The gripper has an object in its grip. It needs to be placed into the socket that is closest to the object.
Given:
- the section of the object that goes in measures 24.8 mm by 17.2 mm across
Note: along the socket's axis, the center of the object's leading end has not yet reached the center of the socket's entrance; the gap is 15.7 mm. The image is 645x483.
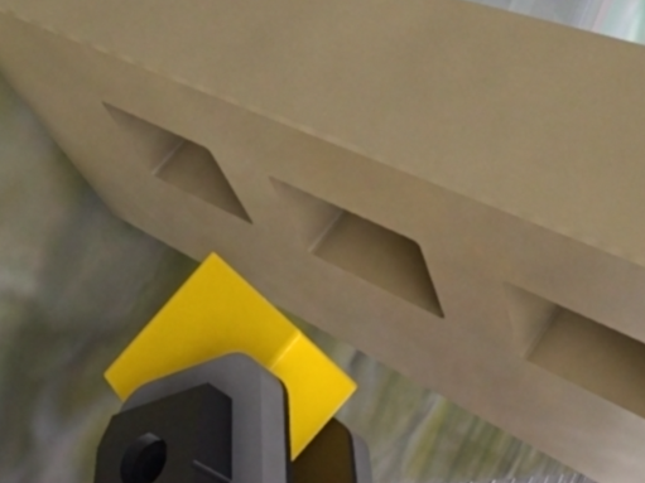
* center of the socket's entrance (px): (356, 247)
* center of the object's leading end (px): (284, 317)
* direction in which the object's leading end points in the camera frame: [0.68, -0.73, 0.10]
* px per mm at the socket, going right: 6.6
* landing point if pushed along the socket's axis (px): (347, 238)
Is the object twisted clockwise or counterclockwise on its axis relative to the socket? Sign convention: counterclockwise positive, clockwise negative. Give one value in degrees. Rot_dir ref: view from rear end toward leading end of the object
+9
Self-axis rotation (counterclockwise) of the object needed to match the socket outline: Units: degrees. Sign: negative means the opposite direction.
-9
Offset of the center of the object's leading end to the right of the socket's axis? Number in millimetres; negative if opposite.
-2
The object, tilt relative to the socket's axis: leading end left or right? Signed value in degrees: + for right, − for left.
+4
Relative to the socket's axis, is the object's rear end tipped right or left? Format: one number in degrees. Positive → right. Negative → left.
-4
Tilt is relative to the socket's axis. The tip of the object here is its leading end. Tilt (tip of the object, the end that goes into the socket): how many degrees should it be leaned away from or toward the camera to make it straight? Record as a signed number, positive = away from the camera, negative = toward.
13°
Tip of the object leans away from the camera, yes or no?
No
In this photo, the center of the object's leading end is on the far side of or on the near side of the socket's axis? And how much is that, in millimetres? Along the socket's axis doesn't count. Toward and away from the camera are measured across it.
near side, 1 mm
